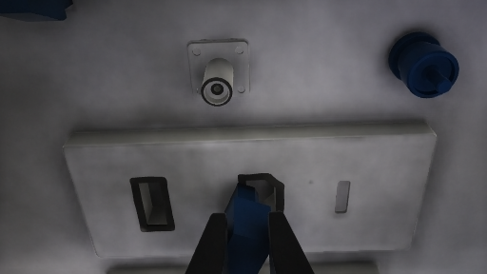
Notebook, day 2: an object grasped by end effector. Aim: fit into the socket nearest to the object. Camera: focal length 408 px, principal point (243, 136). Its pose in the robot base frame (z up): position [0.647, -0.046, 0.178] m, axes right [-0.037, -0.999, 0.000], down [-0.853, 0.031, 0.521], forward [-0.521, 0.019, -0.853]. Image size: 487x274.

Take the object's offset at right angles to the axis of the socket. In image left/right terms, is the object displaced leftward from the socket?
Yes

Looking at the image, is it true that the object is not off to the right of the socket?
Yes

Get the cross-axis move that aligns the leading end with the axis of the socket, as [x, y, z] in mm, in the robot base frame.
[0.1, -7.1, 0.0]

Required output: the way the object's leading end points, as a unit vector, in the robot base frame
[0.00, 0.01, -1.00]

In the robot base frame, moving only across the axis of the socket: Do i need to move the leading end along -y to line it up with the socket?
Yes

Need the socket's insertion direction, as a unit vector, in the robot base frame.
[0.00, 0.00, -1.00]
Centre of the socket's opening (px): (261, 201)
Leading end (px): (240, 204)
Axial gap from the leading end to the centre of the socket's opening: 0.8 mm
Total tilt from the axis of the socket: 1°
